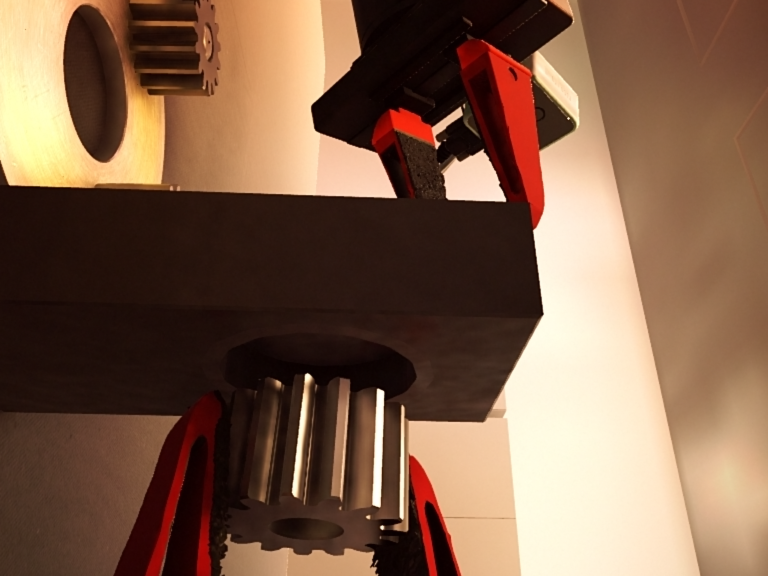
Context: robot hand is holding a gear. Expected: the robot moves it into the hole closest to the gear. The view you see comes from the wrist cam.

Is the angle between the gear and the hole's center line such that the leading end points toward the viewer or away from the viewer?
Away

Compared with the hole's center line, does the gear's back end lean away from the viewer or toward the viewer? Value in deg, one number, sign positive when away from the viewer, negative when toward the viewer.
-6

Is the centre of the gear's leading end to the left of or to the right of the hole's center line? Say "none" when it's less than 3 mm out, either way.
none

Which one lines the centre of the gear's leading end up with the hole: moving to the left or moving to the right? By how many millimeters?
Left, 0.2 mm

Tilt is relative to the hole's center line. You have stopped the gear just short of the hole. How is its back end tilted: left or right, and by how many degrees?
Left, 2°

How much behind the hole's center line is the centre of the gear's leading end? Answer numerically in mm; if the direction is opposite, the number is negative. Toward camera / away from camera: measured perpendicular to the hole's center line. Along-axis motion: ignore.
-0.6
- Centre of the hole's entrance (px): [318, 375]
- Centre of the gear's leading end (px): [317, 417]
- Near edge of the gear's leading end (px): [320, 373]
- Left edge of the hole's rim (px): [219, 370]
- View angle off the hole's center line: 68 degrees
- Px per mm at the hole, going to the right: 4.2
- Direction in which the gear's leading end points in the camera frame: [0.03, -0.81, 0.59]
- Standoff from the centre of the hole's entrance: 10.5 mm
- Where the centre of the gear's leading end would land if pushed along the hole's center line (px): [319, 374]
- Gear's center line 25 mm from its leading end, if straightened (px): [310, 531]
